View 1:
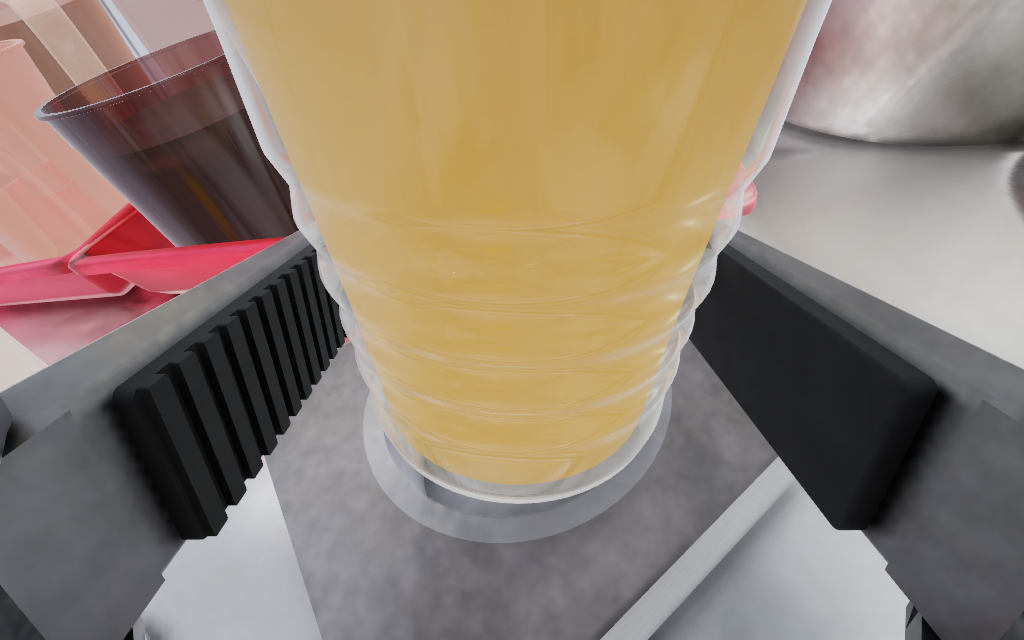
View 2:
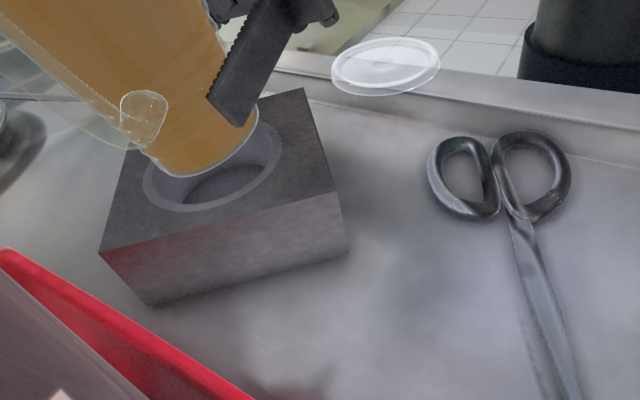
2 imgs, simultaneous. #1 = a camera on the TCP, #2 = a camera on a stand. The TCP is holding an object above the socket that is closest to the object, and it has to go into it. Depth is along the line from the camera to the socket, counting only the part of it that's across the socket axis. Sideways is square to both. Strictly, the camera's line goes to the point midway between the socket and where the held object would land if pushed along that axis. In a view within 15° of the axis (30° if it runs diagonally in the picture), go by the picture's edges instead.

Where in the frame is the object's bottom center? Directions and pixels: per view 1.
(517, 385)
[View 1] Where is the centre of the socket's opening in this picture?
(510, 382)
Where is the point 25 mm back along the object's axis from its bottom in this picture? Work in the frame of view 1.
(517, 297)
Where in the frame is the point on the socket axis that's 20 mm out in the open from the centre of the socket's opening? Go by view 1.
(495, 330)
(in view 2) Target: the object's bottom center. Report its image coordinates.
(210, 137)
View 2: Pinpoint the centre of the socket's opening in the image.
(212, 158)
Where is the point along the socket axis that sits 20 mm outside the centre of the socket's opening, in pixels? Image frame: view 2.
(198, 130)
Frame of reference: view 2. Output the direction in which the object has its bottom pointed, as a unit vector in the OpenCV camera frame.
[0.38, 0.62, 0.69]
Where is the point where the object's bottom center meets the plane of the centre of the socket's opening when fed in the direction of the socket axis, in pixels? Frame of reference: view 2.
(216, 149)
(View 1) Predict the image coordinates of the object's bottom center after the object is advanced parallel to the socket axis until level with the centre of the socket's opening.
(523, 406)
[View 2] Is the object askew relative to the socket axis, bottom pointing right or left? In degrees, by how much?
12° right
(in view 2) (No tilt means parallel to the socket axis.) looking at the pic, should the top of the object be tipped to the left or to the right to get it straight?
right
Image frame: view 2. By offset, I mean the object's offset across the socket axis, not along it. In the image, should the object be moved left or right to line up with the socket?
Left
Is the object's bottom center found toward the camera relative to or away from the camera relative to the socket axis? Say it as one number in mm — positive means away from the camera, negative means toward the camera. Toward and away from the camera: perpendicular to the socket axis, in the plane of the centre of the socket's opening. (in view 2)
7.7
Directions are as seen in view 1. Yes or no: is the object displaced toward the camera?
Yes
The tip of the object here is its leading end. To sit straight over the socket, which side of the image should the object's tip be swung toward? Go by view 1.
Right
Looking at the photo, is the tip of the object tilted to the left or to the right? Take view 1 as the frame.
To the left.
